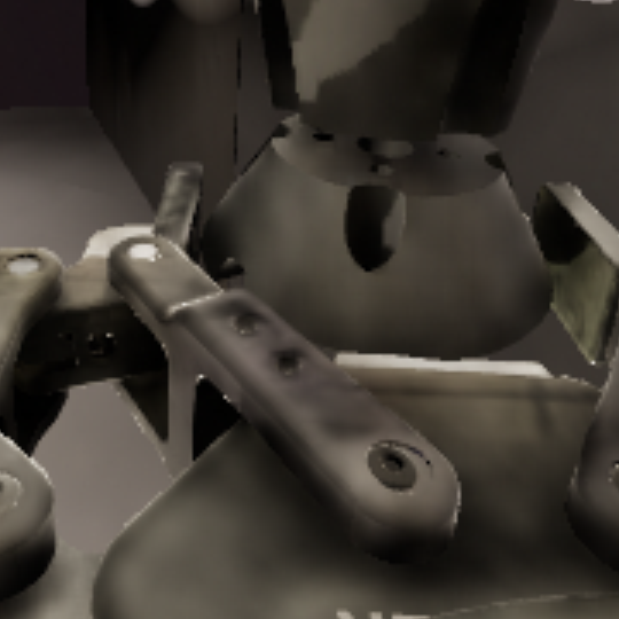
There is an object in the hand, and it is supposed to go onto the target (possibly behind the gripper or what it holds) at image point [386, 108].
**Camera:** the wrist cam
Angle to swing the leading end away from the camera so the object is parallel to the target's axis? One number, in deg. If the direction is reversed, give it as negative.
5

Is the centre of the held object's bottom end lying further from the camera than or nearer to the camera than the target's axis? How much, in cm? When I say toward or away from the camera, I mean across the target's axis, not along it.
Unclear from this view: probably between 1.00 cm nearer and 0.30 cm further. I'd look again from closer, or from another side.

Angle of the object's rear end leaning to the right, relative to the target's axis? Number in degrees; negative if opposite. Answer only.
-2
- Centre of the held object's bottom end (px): (385, 145)
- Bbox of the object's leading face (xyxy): [268, 105, 508, 199]
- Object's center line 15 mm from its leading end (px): (376, 210)
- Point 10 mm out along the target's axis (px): (381, 155)
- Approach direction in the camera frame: [0.04, -0.96, -0.29]
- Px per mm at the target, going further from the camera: 1.1
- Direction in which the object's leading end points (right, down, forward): [0.05, -0.92, -0.38]
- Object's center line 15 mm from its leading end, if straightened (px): (377, 213)
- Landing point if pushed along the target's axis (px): (389, 109)
